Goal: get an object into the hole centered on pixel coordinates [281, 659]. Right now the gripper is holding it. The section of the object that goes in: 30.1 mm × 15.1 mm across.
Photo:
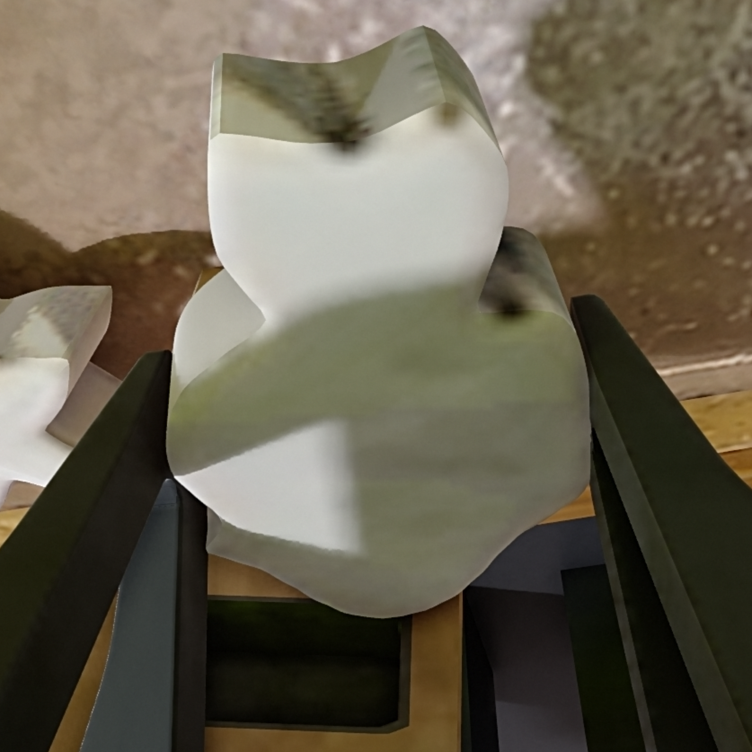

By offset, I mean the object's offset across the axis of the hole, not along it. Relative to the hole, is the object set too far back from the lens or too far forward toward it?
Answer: Too far back from the lens, 10.1 mm.
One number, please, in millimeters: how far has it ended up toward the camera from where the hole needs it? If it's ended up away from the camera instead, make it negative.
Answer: -10.1 mm
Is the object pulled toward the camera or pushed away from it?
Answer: pushed
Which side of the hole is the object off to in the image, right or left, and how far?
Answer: Right, 15.8 mm
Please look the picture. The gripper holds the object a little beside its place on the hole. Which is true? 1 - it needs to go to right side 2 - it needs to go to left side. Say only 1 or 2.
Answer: 2
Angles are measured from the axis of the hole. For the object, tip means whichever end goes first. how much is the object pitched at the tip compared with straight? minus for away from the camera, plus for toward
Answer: -4°
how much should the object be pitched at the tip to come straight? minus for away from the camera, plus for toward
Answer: +4°
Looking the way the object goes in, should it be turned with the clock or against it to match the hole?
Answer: With it
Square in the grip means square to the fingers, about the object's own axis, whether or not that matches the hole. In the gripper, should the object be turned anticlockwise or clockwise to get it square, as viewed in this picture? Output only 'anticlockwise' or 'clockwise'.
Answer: clockwise
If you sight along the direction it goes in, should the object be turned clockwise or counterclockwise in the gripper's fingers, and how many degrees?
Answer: Clockwise, 3 degrees
